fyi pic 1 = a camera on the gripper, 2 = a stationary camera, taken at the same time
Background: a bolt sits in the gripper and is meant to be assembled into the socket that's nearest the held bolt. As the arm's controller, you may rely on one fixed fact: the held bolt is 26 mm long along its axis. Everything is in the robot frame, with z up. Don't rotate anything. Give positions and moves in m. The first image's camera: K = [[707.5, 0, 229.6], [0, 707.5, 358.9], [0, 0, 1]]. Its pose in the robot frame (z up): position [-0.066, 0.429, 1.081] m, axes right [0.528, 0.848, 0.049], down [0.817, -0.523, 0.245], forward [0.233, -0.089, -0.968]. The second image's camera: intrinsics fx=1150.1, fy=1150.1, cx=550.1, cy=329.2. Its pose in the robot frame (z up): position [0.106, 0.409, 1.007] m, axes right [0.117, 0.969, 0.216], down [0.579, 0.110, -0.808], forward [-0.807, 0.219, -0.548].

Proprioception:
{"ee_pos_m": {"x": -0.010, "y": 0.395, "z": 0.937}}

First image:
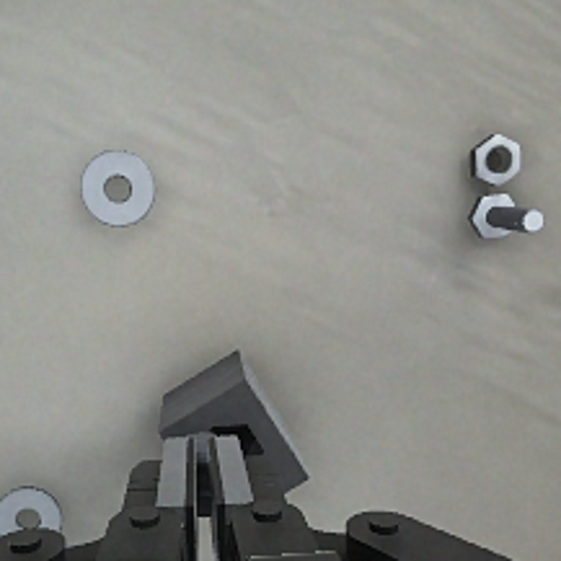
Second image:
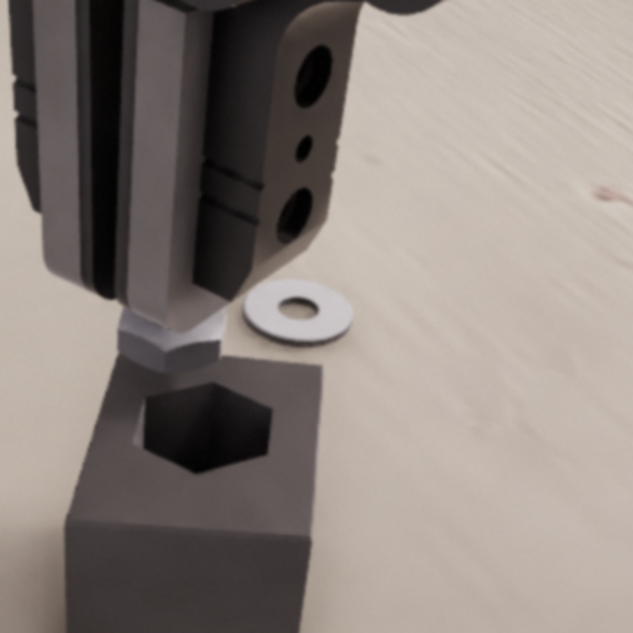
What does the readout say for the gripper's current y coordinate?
0.395
